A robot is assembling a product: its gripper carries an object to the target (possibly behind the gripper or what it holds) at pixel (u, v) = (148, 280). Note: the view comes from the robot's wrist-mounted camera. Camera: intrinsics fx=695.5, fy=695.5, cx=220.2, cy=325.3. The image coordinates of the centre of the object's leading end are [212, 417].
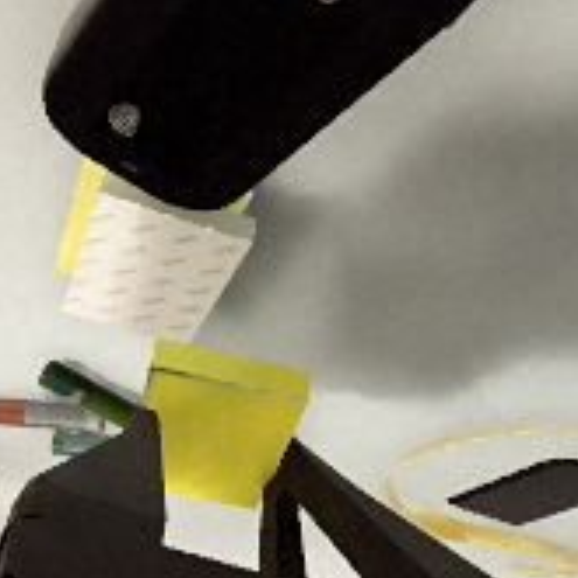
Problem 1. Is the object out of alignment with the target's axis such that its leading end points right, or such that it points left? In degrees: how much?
right, 1°
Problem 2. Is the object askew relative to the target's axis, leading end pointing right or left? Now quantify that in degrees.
right, 1°
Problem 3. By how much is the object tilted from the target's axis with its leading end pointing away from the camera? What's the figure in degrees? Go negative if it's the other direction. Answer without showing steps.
11
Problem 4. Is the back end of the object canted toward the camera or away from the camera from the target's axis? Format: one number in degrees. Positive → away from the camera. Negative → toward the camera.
-11
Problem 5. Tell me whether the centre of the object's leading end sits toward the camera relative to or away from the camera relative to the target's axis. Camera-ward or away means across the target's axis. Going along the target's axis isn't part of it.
away
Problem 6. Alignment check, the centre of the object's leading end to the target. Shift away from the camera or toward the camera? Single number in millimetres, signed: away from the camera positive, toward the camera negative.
-16.3
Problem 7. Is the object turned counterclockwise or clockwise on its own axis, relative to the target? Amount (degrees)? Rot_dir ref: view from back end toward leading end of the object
counterclockwise, 9°
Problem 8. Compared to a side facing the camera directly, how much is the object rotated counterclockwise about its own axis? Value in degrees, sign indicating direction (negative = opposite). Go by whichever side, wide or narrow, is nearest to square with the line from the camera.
-7
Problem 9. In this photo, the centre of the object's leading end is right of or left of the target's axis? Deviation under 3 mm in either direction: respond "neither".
right
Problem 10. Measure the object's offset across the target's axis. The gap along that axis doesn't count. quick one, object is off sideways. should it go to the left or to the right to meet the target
to the left
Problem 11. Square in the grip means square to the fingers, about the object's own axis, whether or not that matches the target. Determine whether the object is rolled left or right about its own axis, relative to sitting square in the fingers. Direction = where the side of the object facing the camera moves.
left
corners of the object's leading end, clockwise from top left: [155, 337], [310, 371], [258, 483], [130, 457]
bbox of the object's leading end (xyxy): [130, 337, 310, 483]
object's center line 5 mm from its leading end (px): [210, 434]
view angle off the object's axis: 52°
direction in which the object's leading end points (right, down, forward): [0.10, -0.69, 0.71]
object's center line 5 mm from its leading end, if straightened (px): [210, 436]
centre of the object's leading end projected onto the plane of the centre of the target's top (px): [223, 329]
